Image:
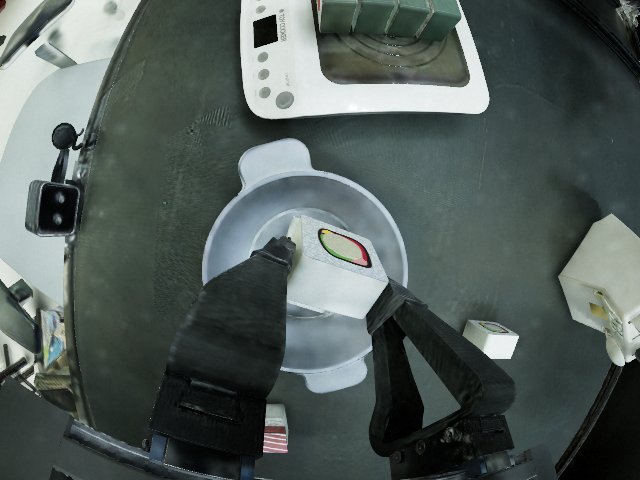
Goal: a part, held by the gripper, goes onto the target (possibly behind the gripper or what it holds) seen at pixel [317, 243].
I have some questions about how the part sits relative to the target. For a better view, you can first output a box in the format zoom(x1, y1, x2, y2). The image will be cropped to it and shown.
zoom(220, 190, 380, 350)
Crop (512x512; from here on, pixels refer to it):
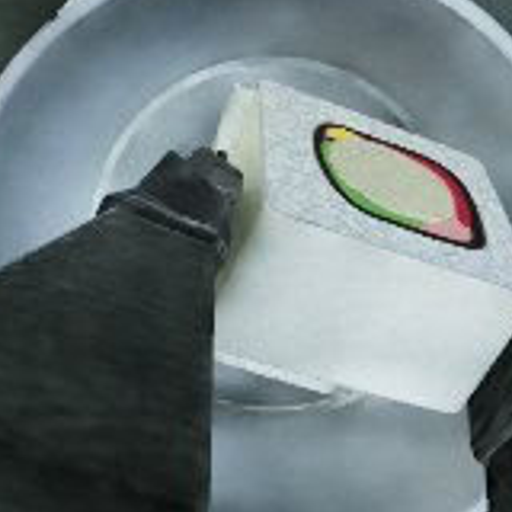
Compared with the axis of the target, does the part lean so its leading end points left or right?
left
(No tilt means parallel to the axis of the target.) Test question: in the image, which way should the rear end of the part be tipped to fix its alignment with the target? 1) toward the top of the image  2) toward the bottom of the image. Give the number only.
1
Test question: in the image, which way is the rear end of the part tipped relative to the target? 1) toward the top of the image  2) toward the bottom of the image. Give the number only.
2
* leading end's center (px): (311, 175)
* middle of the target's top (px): (310, 170)
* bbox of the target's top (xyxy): [199, 83, 421, 254]
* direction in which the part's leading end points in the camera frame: [-0.09, -0.48, 0.87]
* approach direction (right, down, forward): [-0.05, -0.09, 0.99]
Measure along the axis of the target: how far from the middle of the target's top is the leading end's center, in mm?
Can't tell exactly when looking along the axis: probably 1 to 18 mm. A look from the side would settle it.
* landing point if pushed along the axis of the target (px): (310, 170)
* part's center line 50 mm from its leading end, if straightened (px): (328, 221)
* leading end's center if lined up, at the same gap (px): (312, 174)
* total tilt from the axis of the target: 23°
